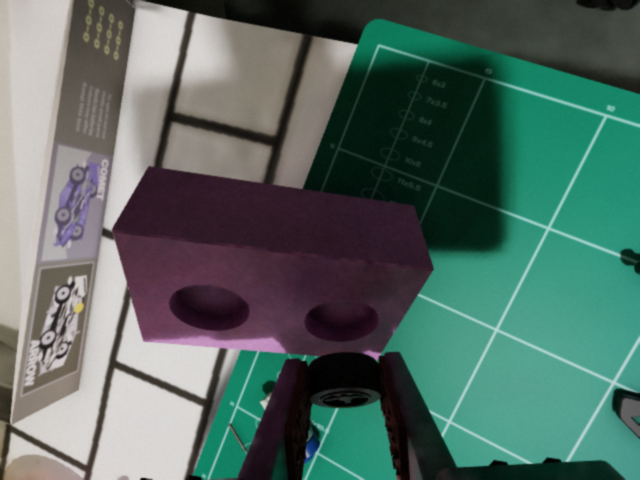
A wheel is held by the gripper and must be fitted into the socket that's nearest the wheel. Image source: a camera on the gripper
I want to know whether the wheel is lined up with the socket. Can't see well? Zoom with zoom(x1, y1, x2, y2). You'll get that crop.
zoom(260, 230, 440, 410)
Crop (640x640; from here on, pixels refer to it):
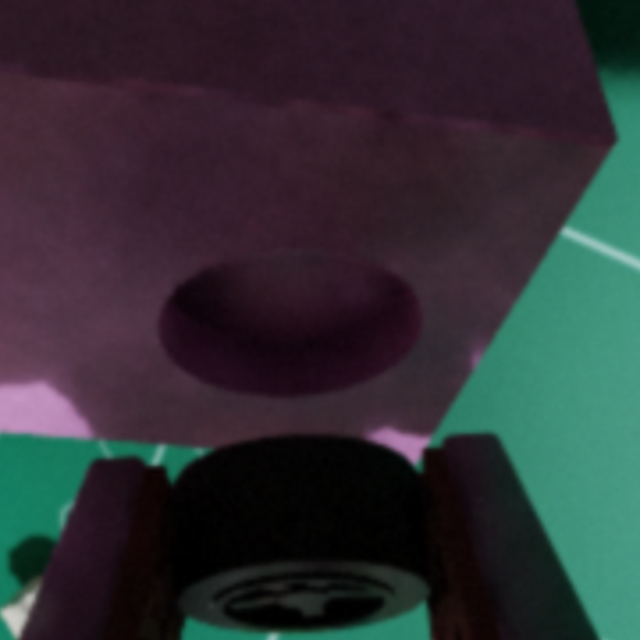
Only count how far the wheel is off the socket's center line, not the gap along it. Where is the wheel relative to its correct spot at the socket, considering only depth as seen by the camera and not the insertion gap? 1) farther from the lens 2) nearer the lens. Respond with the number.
1
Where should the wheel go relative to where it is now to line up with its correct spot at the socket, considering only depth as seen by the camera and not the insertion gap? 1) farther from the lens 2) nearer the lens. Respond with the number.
2
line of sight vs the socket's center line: 57°
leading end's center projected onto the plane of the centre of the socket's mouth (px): (287, 365)
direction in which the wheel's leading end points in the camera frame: [-0.03, -0.78, 0.63]
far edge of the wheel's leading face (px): (297, 521)
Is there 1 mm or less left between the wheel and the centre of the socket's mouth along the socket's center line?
no
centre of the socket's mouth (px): (290, 328)
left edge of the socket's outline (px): (158, 335)
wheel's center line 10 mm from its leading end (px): (302, 588)
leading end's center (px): (294, 480)
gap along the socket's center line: 12.6 mm
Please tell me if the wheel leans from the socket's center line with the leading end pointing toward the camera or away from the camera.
toward
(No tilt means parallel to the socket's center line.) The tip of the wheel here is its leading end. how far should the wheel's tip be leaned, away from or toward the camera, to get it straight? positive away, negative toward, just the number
+7°
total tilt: 7°
